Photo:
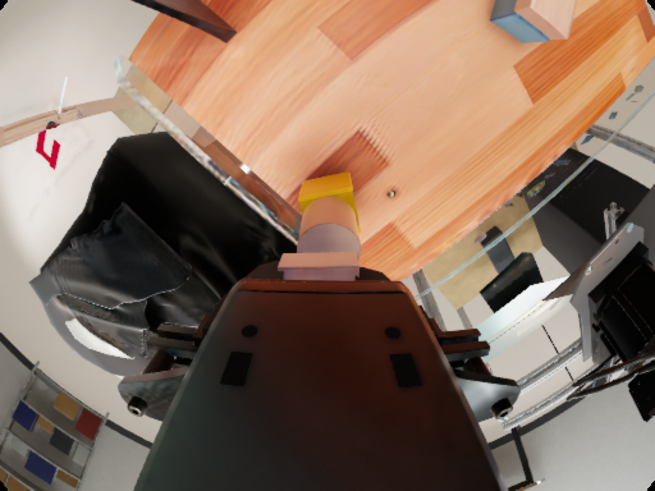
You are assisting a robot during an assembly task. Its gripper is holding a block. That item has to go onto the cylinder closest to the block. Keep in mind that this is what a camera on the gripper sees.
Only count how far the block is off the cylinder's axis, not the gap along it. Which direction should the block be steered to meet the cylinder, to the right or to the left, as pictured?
It should be steered to the right.
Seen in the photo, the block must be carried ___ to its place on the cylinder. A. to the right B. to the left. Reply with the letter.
A
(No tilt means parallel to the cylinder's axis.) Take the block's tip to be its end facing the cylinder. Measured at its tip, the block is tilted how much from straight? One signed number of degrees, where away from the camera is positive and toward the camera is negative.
+13°
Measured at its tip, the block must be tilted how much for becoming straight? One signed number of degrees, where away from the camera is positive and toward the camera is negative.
-13°
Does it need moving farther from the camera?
No.
